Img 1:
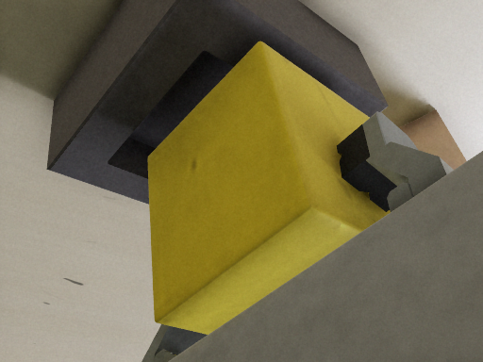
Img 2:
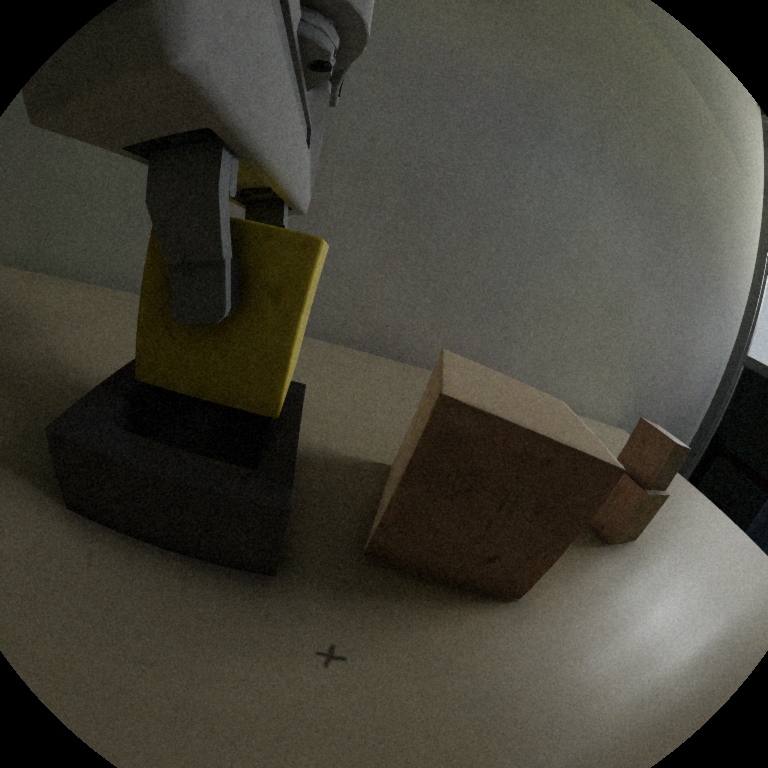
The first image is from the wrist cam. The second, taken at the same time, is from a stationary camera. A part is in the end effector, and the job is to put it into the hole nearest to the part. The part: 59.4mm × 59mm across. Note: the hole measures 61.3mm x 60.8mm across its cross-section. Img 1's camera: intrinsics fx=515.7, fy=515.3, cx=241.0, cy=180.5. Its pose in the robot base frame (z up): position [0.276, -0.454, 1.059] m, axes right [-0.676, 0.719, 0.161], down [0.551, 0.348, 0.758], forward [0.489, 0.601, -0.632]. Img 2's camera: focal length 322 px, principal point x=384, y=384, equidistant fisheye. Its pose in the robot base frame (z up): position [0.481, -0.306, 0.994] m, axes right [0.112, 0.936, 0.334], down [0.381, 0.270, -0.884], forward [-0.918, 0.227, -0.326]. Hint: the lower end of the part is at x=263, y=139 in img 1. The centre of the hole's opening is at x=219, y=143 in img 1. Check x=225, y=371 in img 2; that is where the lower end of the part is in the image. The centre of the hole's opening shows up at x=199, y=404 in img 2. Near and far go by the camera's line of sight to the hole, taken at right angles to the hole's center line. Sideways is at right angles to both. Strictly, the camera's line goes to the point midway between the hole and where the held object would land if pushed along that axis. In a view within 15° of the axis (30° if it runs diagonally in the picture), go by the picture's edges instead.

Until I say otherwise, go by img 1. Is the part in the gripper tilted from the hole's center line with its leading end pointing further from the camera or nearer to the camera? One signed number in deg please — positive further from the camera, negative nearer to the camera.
1
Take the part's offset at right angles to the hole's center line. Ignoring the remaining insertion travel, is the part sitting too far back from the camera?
No.
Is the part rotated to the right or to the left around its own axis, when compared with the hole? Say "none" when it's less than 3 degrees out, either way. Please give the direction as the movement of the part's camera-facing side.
none
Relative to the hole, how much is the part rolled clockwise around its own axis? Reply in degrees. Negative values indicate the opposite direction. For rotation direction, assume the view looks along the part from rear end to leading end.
1
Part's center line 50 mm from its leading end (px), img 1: x=293, y=257
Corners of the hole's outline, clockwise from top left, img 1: x=203, y=49, x=331, y=124, x=231, y=210, x=106, y=163
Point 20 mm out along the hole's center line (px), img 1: x=227, y=183
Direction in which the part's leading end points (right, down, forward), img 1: [-0.15, -0.75, 0.65]
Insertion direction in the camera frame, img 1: [-0.16, -0.76, 0.63]
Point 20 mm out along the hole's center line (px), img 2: x=204, y=359
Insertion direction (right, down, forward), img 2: [-0.33, 0.88, 0.33]
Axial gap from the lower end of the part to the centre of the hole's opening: 9.5 mm
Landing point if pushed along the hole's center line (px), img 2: x=222, y=390
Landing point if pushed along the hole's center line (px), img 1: x=258, y=120
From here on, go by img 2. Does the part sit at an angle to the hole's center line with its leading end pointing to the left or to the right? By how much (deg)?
Right, 1 degree
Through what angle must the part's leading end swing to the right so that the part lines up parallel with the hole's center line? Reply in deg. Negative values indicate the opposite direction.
-1
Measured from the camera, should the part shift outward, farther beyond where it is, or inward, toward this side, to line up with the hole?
Inward
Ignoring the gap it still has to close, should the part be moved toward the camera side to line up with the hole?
Yes
